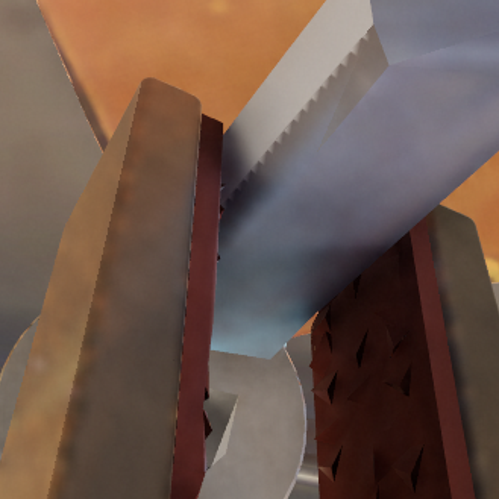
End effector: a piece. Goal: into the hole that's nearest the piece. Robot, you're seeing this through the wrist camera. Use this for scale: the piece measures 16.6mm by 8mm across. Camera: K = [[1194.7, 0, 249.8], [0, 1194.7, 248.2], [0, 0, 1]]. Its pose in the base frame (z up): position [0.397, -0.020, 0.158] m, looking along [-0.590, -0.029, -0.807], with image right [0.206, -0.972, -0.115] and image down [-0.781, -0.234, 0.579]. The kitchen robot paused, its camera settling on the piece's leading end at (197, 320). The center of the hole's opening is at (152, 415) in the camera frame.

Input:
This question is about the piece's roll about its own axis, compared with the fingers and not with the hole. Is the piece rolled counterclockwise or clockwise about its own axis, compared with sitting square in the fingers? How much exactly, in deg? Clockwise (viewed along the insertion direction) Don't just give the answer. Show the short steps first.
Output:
Across its leading end, its midline runs from (118, 309) to (272, 330)
Square in the fingers, that would run from (120, 290) to (272, 349)
So it's rolled about 15° counterclockwise
=> Counterclockwise, 15 deg
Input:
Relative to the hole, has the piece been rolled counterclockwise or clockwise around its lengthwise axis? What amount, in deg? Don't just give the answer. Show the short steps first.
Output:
Across its leading end, its midline runs from (118, 309) to (272, 330)
Matched to the hole, that would run from (120, 290) to (272, 349)
So it's rolled about 15° counterclockwise
=> Counterclockwise, 15 deg
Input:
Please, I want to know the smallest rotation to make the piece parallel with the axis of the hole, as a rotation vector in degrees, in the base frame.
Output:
[-8, -9, 15]
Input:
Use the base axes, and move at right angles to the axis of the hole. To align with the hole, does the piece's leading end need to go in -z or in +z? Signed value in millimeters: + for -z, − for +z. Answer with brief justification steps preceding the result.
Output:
Move right ≈ -2.6 mm, along [0.01, -1.00, -0.02]
Move away from the camera ≈ -4.0 mm, along [0.46, 0.03, -0.89]
z: -2.6 × -0.02 + -4.0 × -0.89 = 3.6 mm
=> -3.6
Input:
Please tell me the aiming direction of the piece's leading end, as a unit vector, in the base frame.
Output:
[-0.91, 0.29, -0.31]
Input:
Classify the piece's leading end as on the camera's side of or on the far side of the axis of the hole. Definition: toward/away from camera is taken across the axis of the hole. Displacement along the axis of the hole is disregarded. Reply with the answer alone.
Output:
Far side
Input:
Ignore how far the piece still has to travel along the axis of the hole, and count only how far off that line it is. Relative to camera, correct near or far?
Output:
Near
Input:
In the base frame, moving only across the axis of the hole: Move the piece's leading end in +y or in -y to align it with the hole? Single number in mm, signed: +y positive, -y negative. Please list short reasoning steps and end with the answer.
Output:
Move right ≈ -2.6 mm, along [0.01, -1.00, -0.02]
Move away from the camera ≈ -4.0 mm, along [0.46, 0.03, -0.89]
y: -2.6 × -1.0 + -4.0 × 0.03 = 2.5 mm
=> 2.5
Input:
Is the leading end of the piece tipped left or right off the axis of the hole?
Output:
Left
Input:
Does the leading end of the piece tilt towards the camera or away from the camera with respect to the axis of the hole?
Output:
Towards
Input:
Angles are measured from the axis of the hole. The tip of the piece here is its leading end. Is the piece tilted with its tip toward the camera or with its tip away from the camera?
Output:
It's tilted 8° with its tip toward the camera.
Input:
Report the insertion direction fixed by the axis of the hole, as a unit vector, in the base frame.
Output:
[-0.89, 0.00, -0.46]
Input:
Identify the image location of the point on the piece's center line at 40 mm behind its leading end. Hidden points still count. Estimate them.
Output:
(417, 89)
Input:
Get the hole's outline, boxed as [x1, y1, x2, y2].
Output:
[62, 357, 238, 473]
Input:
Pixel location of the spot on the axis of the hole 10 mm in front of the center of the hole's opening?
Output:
(157, 386)
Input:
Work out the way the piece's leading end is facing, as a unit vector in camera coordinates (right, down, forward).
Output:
[-0.43, 0.46, 0.77]
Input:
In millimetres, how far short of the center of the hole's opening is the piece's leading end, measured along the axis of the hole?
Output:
20.1 mm
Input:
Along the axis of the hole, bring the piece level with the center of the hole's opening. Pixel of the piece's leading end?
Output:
(181, 386)
